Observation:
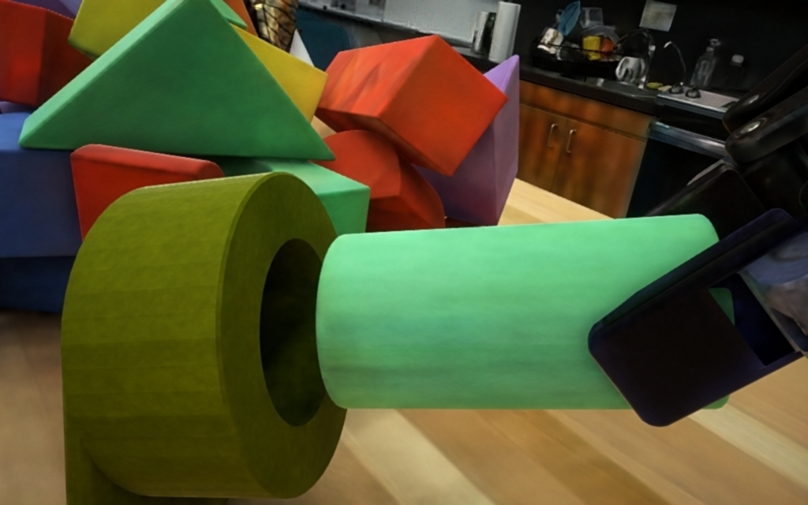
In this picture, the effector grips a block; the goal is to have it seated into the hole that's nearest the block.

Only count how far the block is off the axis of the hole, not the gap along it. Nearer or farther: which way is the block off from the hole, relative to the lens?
Farther
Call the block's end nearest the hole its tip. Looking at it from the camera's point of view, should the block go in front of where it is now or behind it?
front
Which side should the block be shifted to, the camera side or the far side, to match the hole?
The camera side, 2 mm.
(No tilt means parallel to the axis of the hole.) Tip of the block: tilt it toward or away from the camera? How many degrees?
Away, 1.9°
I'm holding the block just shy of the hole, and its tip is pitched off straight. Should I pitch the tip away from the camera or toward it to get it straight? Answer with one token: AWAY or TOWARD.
AWAY
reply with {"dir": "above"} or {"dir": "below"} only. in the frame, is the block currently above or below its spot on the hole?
{"dir": "above"}
